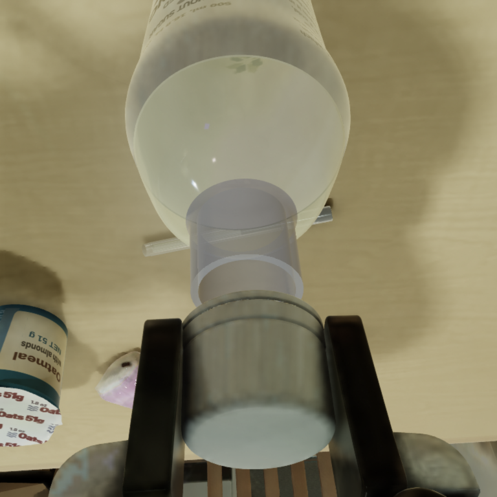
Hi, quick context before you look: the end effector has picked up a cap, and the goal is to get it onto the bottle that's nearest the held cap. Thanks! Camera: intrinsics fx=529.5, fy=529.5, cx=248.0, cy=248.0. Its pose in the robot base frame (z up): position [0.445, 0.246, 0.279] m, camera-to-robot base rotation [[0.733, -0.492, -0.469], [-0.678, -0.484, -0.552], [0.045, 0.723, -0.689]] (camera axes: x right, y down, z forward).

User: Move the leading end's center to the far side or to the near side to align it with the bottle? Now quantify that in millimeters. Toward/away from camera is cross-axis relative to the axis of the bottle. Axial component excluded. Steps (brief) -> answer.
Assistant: Leading end at (250, 334), bottle at (247, 293)
Gap along the axis ≈ 6.5 mm
Pushed straight on, it lands at (249, 310)
Its miss has a component of 17.0 px to the far side
Scale that way ≈ 2.76 px/mm
Offset = 17.0 / 2.76 = 6.2 mm
=> Near side, 6.2 mm

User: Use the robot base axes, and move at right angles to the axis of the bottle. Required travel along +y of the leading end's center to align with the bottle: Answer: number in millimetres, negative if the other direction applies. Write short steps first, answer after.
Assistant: Move right ≈ -0.2 mm, along [0.76, -0.65, 0.00]
Move to the far side ≈ -6.2 mm, along [-0.65, -0.76, 0.00]
y: -0.2 × -0.65 + -6.2 × -0.76 = 4.8 mm
=> 4.8

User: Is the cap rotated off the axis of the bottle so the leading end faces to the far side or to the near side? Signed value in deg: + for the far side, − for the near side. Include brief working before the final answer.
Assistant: If it were straight, the cap would be seen about 56° from end-on
It's seen about 55° from end-on
Its back end leans 56 - 55 = 1° to the near side, so its leading end points to the far side
=> 1

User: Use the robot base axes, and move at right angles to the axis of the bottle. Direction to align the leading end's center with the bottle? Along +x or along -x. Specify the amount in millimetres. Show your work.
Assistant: Move right ≈ -0.2 mm, along [0.76, -0.65, 0.00]
Move to the far side ≈ -6.2 mm, along [-0.65, -0.76, 0.00]
x: -0.2 × 0.76 + -6.2 × -0.65 = 3.9 mm
=> +x, 3.9 mm

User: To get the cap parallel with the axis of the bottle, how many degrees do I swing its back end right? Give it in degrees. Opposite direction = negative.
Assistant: 0

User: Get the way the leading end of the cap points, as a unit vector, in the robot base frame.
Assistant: [0.00, -0.01, -1.00]

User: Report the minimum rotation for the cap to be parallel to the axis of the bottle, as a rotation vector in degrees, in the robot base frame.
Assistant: [1, 0, 0]
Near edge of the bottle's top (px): (245, 254)
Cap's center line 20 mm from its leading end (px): (255, 420)
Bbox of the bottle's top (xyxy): [191, 254, 304, 325]
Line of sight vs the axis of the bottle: 51°
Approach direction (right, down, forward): [-0.04, -0.72, 0.69]
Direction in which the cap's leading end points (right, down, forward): [-0.04, -0.72, 0.70]
